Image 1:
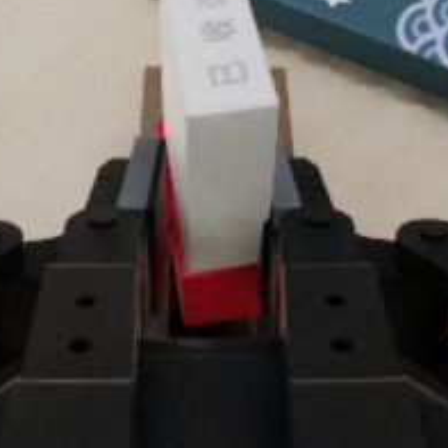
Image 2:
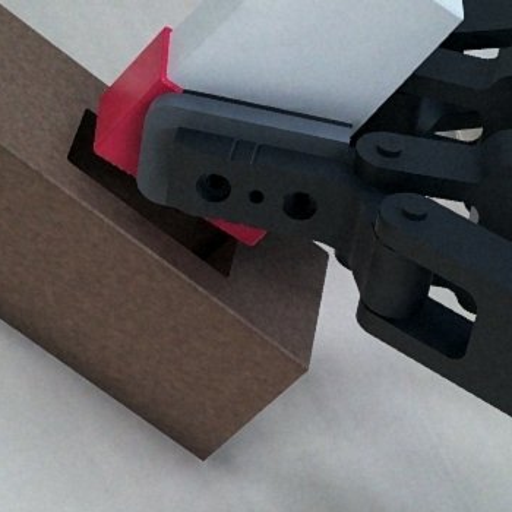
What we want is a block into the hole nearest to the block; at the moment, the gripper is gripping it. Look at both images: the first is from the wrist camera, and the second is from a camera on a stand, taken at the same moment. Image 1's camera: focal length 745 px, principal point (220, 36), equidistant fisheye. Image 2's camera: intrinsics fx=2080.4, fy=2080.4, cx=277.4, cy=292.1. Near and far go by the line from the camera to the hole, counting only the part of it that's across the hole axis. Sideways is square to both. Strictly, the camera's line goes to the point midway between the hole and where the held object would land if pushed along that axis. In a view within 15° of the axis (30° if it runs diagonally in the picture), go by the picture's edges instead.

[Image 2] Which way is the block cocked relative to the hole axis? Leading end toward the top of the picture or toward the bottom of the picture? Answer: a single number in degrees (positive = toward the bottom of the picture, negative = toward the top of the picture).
1
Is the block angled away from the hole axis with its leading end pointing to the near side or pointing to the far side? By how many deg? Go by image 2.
0°
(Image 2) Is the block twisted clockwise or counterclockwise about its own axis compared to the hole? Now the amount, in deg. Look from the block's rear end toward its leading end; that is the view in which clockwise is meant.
counterclockwise, 9°
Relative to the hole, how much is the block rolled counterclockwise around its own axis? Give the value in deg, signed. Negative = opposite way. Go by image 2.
9
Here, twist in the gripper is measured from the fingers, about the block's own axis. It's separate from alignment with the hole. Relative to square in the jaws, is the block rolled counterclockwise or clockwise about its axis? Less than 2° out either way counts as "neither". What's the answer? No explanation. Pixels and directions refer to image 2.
counterclockwise
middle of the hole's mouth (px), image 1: (209, 257)
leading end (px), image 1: (211, 243)
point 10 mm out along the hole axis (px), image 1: (210, 236)
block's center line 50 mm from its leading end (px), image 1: (212, 94)
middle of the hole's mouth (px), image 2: (156, 192)
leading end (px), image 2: (175, 172)
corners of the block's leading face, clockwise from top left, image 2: (99, 96), (253, 191), (252, 248), (92, 152)
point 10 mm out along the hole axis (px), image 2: (187, 161)
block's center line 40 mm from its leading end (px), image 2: (304, 40)
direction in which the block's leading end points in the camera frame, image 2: [-0.62, 0.58, 0.53]
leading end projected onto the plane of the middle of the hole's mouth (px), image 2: (156, 191)
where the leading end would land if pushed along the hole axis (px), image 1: (210, 257)
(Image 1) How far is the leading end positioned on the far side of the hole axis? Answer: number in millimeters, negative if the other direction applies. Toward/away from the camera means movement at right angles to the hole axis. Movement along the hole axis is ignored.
0.1
